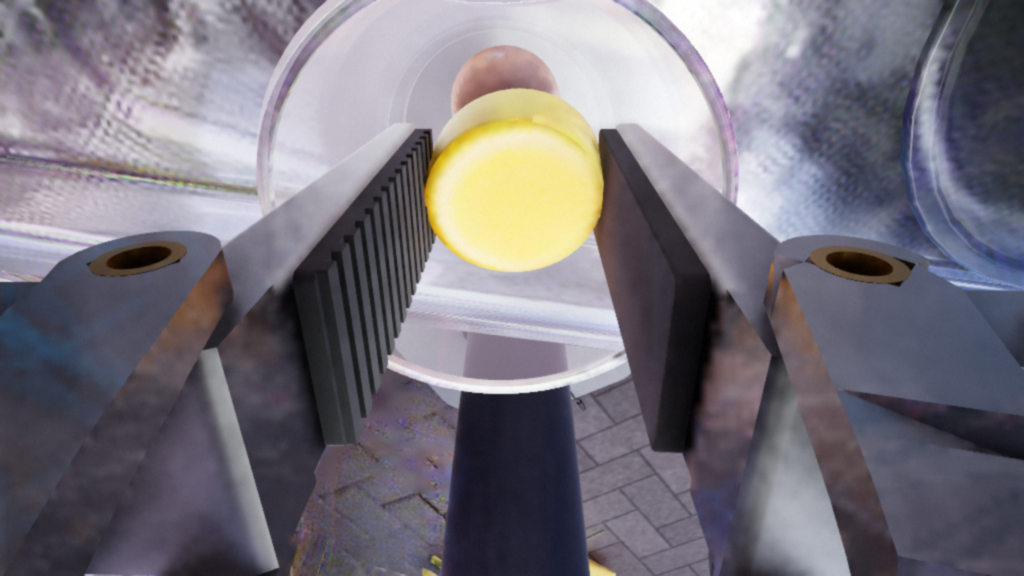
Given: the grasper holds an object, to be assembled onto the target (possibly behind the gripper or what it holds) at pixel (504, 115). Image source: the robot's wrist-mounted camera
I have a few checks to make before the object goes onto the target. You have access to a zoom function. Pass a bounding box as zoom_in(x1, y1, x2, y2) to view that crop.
zoom_in(370, 20, 640, 290)
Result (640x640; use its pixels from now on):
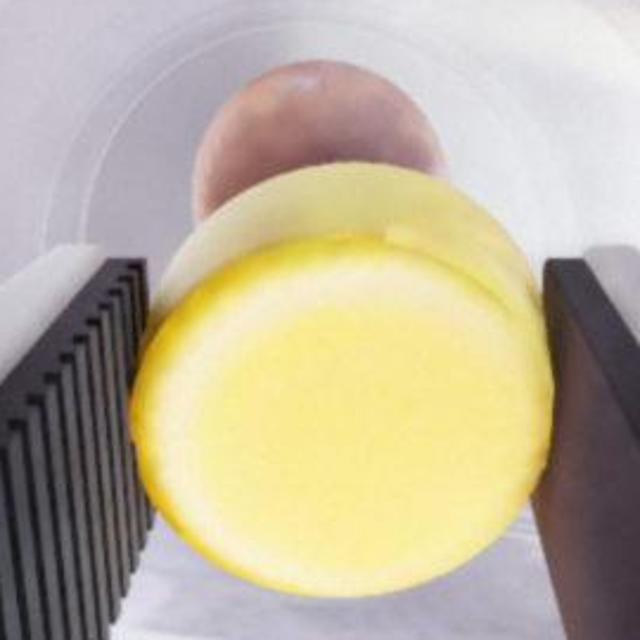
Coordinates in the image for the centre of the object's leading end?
(344, 346)
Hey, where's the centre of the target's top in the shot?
(317, 227)
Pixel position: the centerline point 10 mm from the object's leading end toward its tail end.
(344, 412)
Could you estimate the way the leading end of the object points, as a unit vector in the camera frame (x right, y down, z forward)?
[0.01, -0.66, 0.75]
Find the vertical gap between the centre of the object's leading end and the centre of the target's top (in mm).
16.7 mm
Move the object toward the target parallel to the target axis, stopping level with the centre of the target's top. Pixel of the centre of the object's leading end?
(344, 276)
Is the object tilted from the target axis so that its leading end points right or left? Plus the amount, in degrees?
0°
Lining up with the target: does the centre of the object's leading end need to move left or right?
left
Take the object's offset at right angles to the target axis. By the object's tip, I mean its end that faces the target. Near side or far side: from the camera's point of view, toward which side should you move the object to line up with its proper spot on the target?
Near side
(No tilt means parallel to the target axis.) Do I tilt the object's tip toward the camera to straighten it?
No.
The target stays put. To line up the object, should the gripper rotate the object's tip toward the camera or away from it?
Rotate the tip 7° away from the camera.
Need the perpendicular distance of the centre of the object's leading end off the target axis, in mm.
5.1 mm
